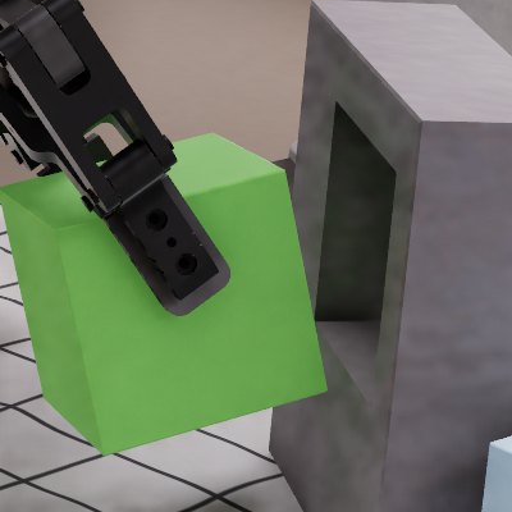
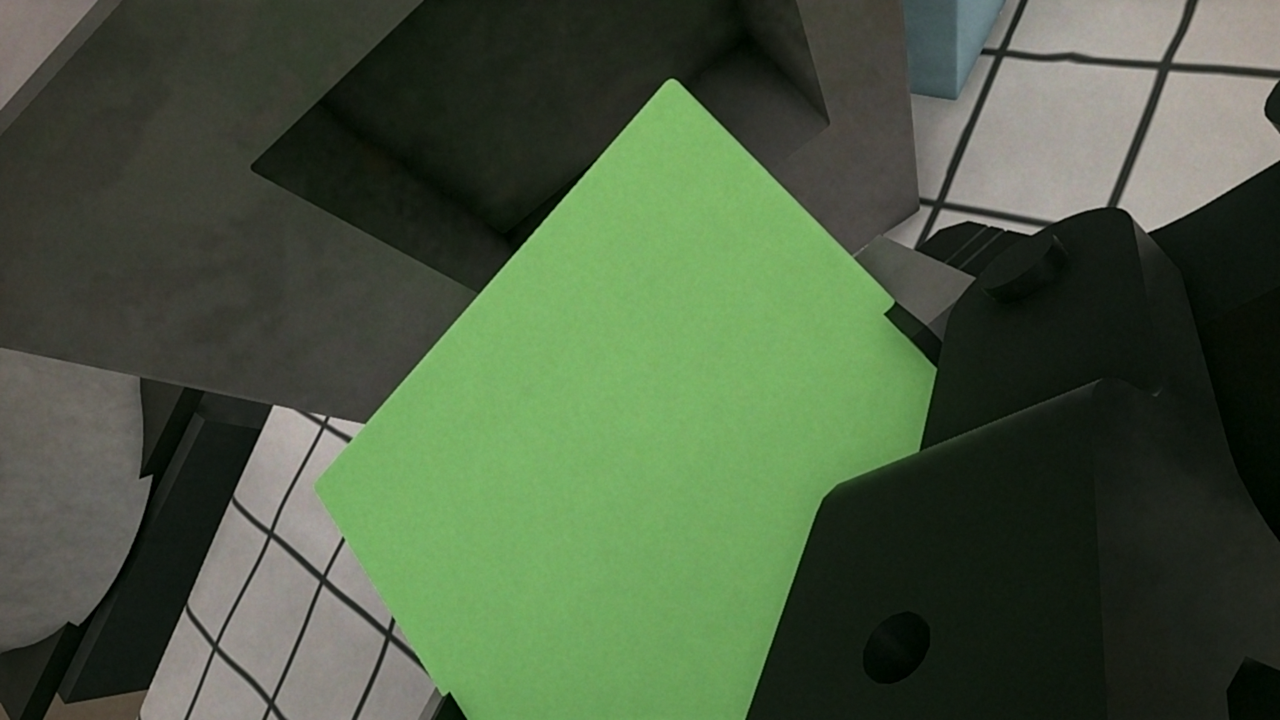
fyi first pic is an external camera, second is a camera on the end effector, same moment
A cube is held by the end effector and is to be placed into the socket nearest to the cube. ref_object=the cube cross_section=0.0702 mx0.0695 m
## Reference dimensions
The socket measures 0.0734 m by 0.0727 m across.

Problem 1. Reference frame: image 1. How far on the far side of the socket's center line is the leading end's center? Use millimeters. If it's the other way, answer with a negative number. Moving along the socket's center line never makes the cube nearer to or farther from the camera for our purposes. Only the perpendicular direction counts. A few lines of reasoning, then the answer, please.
Image 1: leading end at (269, 258), socket at (353, 250)
Image 2: leading end at (594, 319), socket at (604, 141)
Let g be the gap along the axis, d the offset away from image 1's camera, and s the offset downward in image 1
s ≈ 2.7 mm
In image 1 it looks 25.5 mm out along the axis: 0.97 g + 0.26 d = 25.5
In image 2 it looks -17.6 mm across the axis (right is positive): -0.91 d + 0.41 s = -17.6
Solving: g = 20.8 mm, d = 20.6 mm
Answer: 20.6
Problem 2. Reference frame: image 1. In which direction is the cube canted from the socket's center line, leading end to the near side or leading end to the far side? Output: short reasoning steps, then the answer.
If it were straight, the cube would be seen about 77° from end-on
It's seen about 75° from end-on
Its back end leans 77 - 75 = 2° to the near side, so its leading end points to the far side
Answer: far side
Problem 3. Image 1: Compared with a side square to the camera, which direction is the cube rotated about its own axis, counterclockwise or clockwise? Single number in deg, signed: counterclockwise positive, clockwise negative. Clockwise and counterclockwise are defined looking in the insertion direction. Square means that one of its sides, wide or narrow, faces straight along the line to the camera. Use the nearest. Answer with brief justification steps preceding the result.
Across its leading end, its midline runs from (248, 149) to (290, 365)
Square to the camera, that would run from (239, 148) to (299, 368)
So it's rolled about 16° clockwise
Answer: -16
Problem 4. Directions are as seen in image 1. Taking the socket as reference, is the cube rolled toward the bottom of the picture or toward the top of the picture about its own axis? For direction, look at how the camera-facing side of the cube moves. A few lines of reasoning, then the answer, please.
Across its leading end, its midline runs from (248, 149) to (290, 365)
Matched to the socket, that would run from (253, 152) to (285, 361)
So it's rolled about 7° toward the top of the picture
Answer: up
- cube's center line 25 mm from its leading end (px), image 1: (192, 279)
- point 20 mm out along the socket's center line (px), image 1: (288, 249)
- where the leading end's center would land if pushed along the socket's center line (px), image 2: (548, 233)
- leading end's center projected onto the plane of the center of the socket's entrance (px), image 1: (335, 259)
